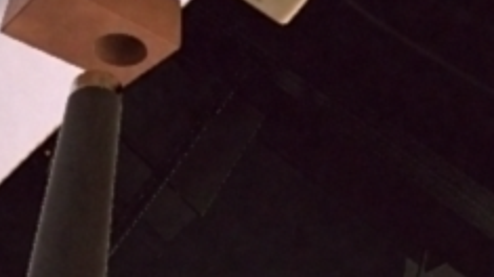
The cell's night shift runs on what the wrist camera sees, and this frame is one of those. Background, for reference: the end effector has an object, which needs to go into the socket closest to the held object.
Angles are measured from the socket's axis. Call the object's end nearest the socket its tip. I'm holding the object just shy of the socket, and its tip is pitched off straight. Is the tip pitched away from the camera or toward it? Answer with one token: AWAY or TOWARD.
AWAY
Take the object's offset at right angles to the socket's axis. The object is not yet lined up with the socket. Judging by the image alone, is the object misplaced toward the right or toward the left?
Toward the left
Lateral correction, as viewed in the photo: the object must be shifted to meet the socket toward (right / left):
Right
